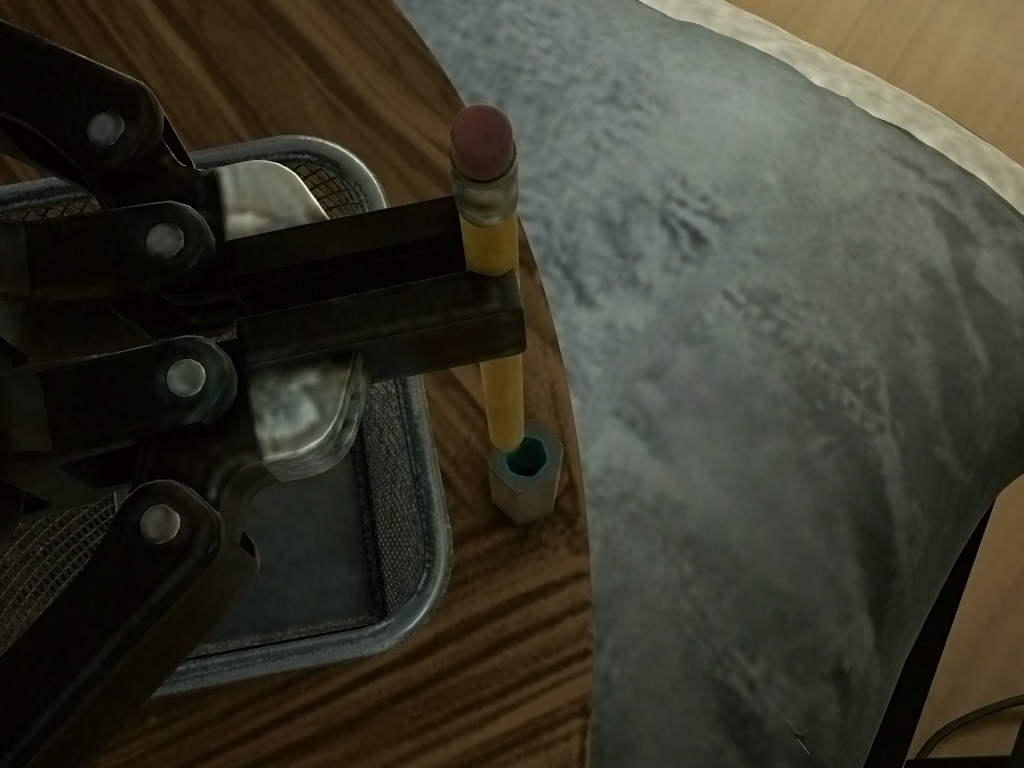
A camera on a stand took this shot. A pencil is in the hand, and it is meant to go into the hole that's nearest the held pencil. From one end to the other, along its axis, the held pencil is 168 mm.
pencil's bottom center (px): (508, 450)
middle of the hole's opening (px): (525, 456)
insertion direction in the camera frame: [0.01, 0.25, 0.97]
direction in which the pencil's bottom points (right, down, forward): [0.02, 0.25, 0.97]
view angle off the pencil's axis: 12 degrees
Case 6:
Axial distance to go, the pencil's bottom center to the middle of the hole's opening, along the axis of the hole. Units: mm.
Unclear when looking along the axis: roughly 2 to 36 mm. A look from the side would settle it.
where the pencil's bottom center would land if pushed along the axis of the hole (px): (508, 457)
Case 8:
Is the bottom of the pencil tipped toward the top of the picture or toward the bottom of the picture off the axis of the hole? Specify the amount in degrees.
0 degrees
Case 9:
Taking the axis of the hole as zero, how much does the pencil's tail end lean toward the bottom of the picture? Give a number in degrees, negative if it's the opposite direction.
0
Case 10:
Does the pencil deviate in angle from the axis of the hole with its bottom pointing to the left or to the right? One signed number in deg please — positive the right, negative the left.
0
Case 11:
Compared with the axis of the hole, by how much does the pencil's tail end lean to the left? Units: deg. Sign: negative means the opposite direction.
0
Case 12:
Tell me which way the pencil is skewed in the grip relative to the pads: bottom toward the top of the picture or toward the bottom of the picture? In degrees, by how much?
0 degrees
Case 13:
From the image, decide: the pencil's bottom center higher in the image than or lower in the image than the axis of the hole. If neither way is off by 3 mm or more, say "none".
none
